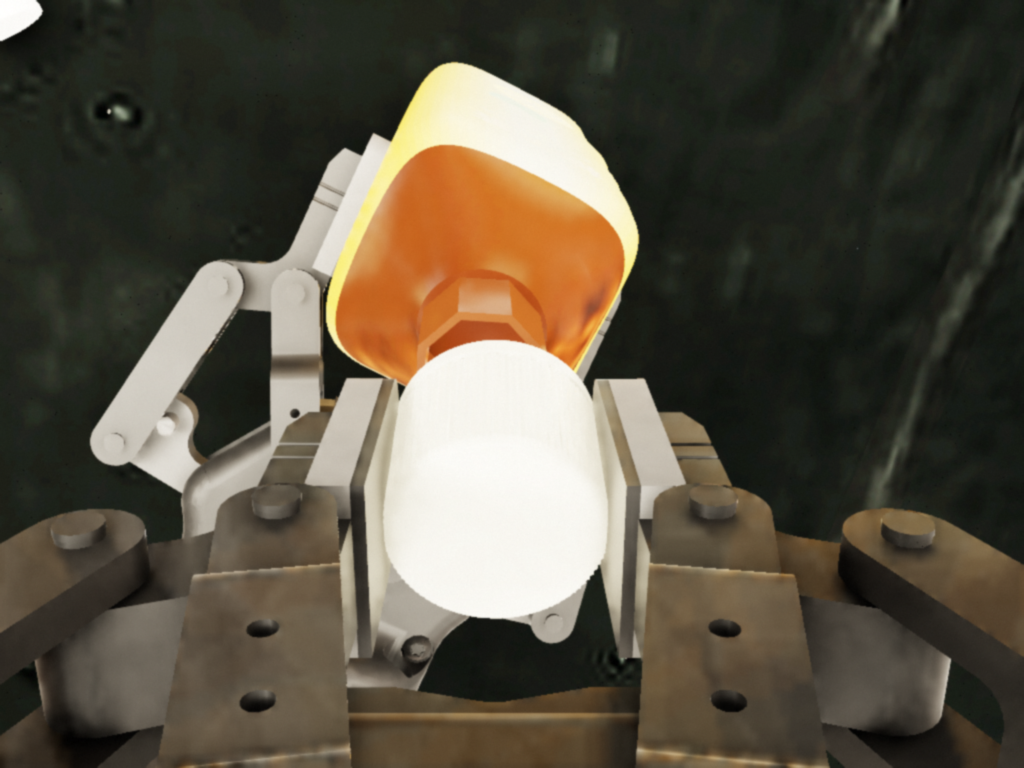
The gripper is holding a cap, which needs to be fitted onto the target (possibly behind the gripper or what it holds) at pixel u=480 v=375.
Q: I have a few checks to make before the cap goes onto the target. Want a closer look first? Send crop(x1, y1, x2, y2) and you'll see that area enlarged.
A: crop(300, 110, 730, 540)
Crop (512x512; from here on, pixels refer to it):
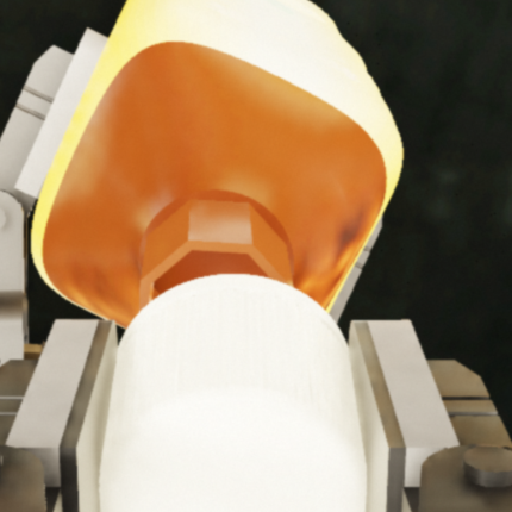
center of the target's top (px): (214, 315)
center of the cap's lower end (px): (233, 378)
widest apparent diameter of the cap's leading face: 238 px
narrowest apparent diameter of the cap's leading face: 201 px
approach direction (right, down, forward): [-0.02, -0.36, 0.93]
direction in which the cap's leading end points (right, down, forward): [-0.02, -0.50, 0.87]
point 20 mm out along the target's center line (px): (214, 369)
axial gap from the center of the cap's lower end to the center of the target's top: 28.3 mm
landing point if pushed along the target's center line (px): (231, 300)
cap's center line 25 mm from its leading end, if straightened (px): (235, 473)

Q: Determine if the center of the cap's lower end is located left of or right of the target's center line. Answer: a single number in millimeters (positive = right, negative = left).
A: 2.3

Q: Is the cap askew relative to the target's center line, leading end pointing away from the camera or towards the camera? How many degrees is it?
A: towards, 9°

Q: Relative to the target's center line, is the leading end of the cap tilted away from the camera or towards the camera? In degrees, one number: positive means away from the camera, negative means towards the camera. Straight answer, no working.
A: -9

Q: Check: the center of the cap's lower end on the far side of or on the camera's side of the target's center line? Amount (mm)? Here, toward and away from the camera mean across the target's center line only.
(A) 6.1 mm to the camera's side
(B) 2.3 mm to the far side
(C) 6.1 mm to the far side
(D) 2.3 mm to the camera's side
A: D
